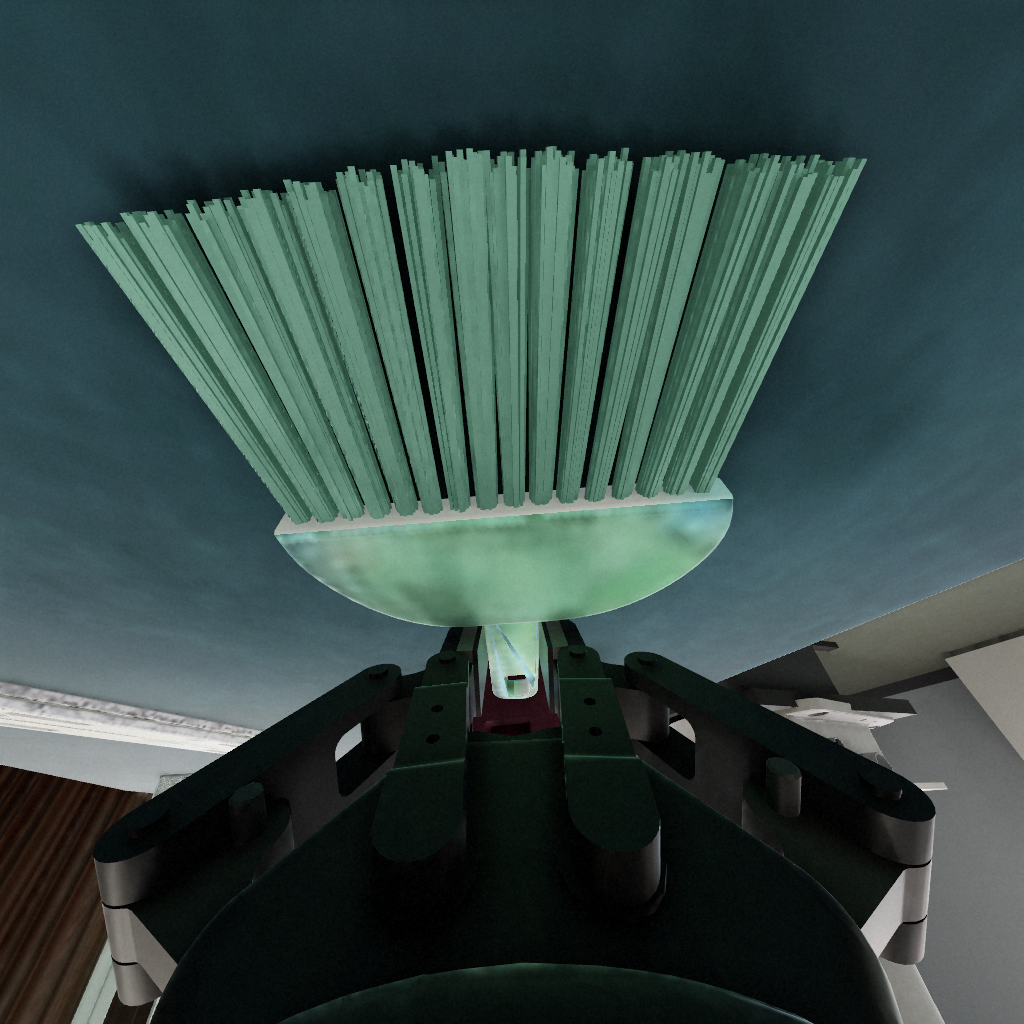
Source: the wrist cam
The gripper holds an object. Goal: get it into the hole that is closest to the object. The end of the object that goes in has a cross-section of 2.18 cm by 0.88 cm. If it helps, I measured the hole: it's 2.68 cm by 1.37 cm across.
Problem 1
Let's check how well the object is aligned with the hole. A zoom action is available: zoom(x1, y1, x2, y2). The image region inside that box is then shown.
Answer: zoom(420, 620, 630, 830)
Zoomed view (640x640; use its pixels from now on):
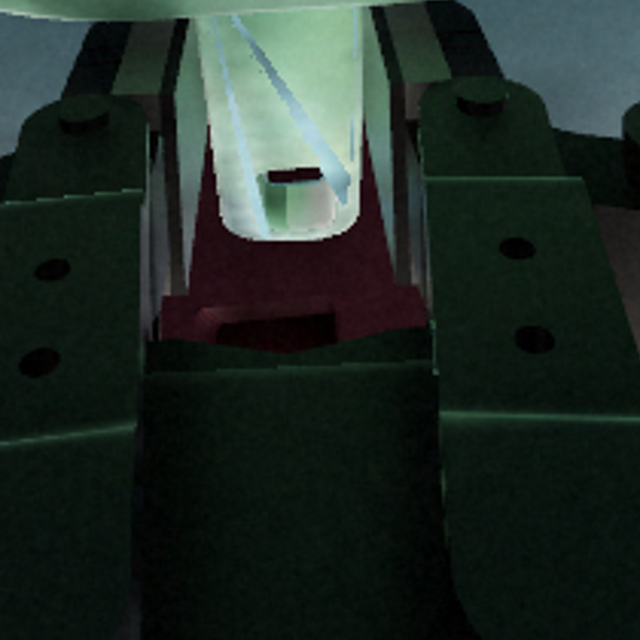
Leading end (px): (293, 215)
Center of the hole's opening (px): (265, 344)
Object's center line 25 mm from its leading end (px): (289, 146)
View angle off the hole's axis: 16 degrees
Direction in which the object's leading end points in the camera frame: [0.03, 0.74, 0.67]
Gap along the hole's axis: 35.5 mm
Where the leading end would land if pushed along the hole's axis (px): (331, 266)

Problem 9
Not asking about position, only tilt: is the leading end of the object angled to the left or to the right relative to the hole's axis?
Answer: Left

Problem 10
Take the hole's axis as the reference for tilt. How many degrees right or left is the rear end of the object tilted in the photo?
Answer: 11° right.

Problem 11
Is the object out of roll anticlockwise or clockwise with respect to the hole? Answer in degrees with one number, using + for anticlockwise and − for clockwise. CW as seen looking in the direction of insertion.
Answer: 1

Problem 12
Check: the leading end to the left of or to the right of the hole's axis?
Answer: Right

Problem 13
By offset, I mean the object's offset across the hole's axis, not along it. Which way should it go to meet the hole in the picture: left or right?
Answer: Left

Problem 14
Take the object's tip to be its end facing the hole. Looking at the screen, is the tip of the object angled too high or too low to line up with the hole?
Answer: Too low

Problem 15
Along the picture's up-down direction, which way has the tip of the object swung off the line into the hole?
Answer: Downward

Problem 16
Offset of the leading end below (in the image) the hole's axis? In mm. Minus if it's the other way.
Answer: -12.3
